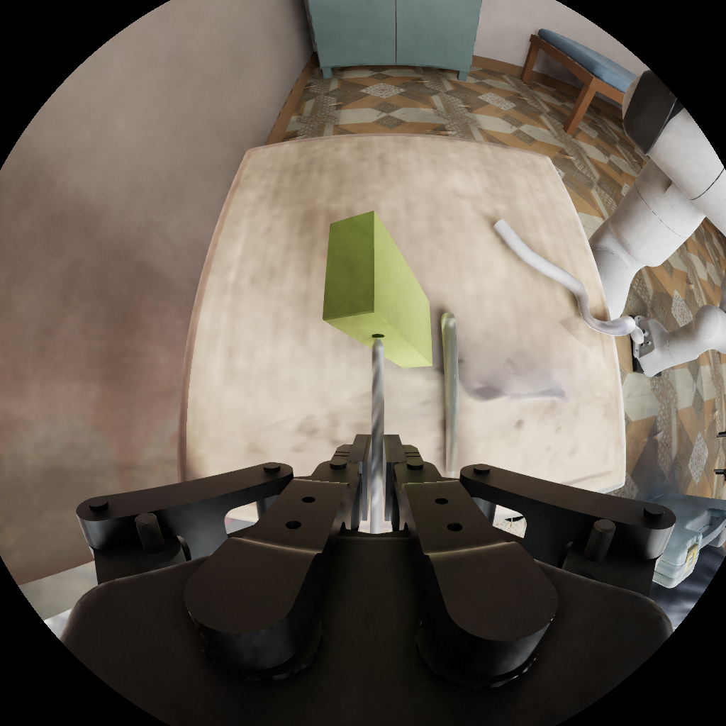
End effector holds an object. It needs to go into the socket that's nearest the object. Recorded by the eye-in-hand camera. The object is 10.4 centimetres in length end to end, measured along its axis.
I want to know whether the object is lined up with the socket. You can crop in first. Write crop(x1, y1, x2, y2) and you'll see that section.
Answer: crop(320, 320, 420, 420)
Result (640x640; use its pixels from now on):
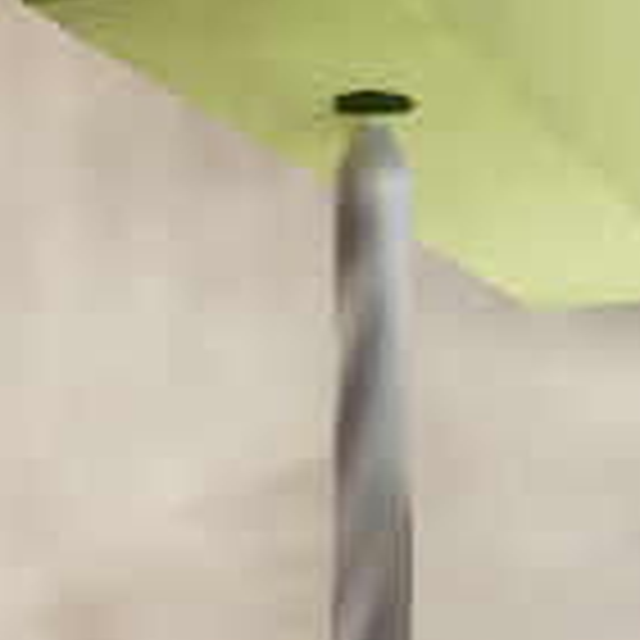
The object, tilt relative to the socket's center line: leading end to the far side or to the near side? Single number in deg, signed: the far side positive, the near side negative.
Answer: -13
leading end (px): (372, 124)
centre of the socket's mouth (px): (370, 104)
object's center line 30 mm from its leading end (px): (371, 582)
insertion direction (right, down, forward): [0.02, -0.98, 0.21]
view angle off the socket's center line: 73 deg
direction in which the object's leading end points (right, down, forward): [0.00, -1.00, -0.02]
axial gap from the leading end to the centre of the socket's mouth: 1.3 mm
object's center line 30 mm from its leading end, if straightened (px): (369, 590)
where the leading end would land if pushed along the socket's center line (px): (372, 105)
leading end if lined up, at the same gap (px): (370, 123)
